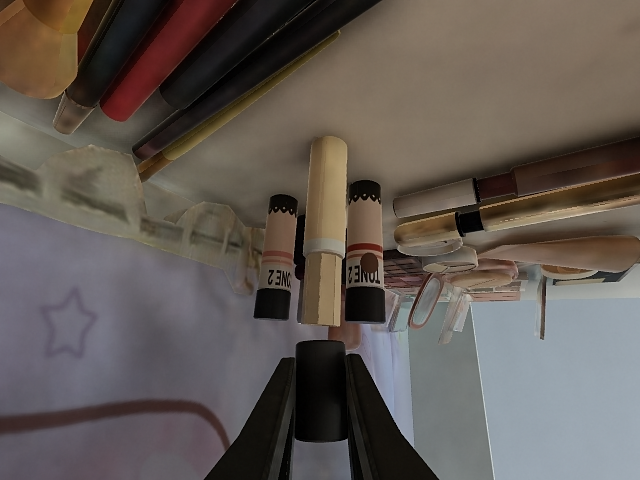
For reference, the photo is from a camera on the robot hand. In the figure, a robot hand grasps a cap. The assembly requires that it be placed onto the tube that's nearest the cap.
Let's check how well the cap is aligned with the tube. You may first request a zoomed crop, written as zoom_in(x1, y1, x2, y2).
zoom_in(240, 270, 420, 450)
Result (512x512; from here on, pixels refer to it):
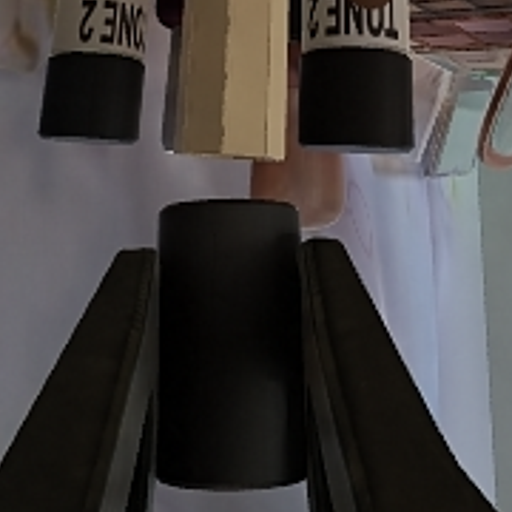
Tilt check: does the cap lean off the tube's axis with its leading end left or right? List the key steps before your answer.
Leading end at (228, 207)
20 mm back along its center line: (231, 384)
If it were straight, that would be at (220, 381)
The difference has a component of 10.6 px right
At about 8.24 px/mm, that's 10.6 / 8.24 = 1.3 mm
Its tail end leans asin(1.3 / 20) = 4° that way, so its leading end points left
Final answer: Left
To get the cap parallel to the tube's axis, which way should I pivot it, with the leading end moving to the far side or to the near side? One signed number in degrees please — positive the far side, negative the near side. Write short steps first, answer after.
Leading end at (228, 207)
20 mm back along its center line: (231, 384)
If it were straight, that would be at (220, 381)
The difference has a component of 4.7 px to the near side
At about 1.83 px/mm, that's 4.7 / 1.83 = 2.6 mm
Its tail end leans asin(2.6 / 20) = 7° that way, so its leading end points to the far side
Final answer: -7
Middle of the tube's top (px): (229, 157)
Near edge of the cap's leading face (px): (228, 197)
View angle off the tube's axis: 87°
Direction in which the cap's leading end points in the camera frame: [-0.01, -0.89, 0.46]
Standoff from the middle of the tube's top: 6.1 mm
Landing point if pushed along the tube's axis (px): (231, 159)
